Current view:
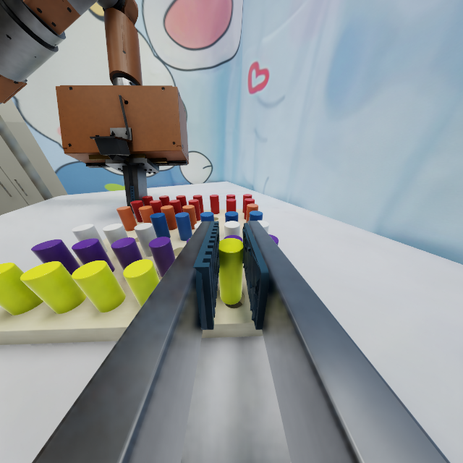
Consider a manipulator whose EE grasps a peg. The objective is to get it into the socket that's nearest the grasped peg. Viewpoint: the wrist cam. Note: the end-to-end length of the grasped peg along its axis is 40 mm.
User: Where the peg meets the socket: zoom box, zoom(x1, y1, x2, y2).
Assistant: zoom(170, 210, 290, 330)
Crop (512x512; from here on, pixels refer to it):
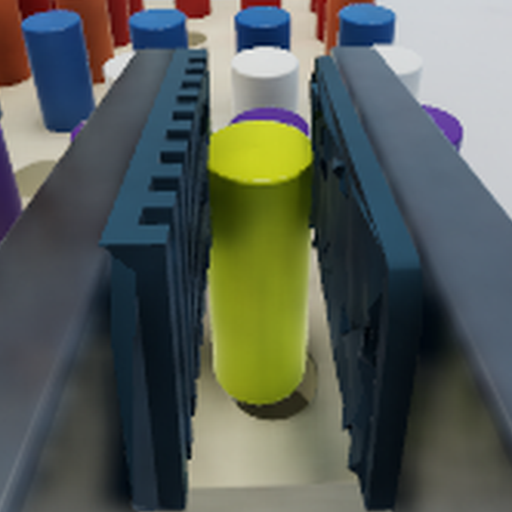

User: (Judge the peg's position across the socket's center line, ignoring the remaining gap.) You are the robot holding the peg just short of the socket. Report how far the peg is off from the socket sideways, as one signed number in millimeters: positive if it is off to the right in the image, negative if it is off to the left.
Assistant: -1.9 mm

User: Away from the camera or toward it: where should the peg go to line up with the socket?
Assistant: Toward it

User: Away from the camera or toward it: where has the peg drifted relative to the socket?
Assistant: Away from it

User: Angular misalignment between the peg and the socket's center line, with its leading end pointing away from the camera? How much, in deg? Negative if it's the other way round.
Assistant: -1
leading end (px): (259, 363)
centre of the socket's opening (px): (272, 375)
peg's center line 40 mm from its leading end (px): (258, 149)
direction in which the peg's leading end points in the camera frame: [0.00, 0.89, 0.46]

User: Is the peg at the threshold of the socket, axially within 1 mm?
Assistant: yes
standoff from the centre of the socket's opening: 0.0004 m
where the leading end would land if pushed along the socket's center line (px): (259, 365)
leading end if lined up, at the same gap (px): (272, 373)
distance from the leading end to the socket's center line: 0.0026 m
